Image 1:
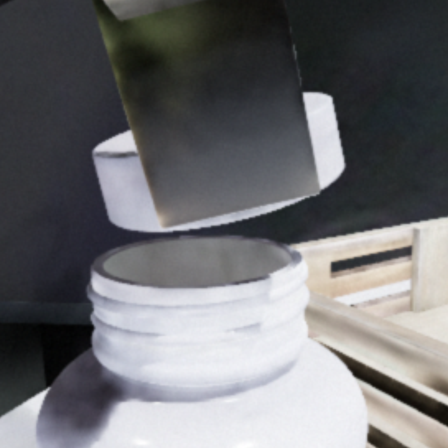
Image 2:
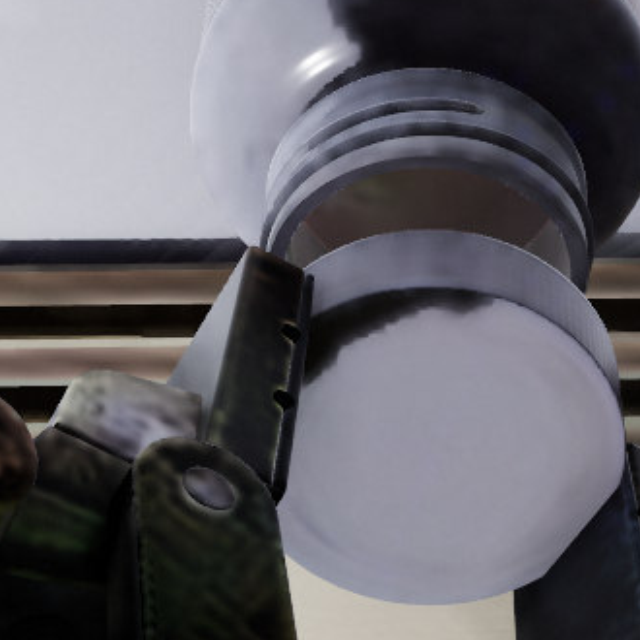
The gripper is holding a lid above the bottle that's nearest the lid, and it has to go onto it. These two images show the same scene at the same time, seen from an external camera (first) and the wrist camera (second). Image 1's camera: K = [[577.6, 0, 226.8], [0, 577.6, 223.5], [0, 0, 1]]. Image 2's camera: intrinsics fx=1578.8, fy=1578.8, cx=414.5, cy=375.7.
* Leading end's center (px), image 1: (225, 186)
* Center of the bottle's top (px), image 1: (198, 257)
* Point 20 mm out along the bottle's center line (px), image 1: (193, 136)
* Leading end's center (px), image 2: (429, 395)
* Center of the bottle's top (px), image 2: (427, 282)
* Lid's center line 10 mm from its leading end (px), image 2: (429, 451)
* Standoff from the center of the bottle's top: 11.4 mm
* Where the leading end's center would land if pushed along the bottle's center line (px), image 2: (428, 320)
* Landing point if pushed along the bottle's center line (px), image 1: (227, 252)
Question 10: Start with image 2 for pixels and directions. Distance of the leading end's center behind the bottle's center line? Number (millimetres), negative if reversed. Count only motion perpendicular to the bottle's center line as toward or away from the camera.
+5.7
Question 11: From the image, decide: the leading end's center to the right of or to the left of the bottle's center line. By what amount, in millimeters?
0.1 mm right
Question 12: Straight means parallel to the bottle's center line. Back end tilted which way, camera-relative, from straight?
Toward the camera.
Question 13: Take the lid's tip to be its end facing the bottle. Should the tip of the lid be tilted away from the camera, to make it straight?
No
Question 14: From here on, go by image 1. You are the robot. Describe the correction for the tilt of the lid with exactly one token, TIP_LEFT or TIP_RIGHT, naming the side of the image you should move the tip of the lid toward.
TIP_LEFT
